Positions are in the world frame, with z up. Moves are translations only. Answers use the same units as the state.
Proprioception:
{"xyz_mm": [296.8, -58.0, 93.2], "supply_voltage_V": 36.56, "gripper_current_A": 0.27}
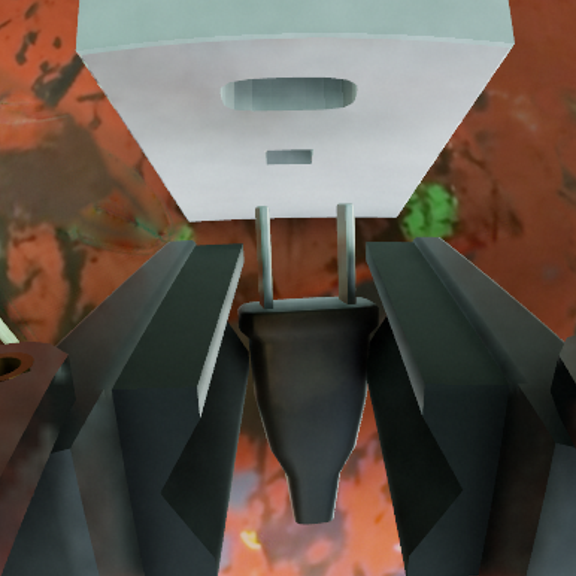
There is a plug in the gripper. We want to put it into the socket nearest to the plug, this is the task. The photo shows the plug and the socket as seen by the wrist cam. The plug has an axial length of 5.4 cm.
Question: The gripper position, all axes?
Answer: [296.8, -58.0, 93.2]
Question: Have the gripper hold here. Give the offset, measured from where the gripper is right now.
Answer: [0.0, 0.0, 0.0]
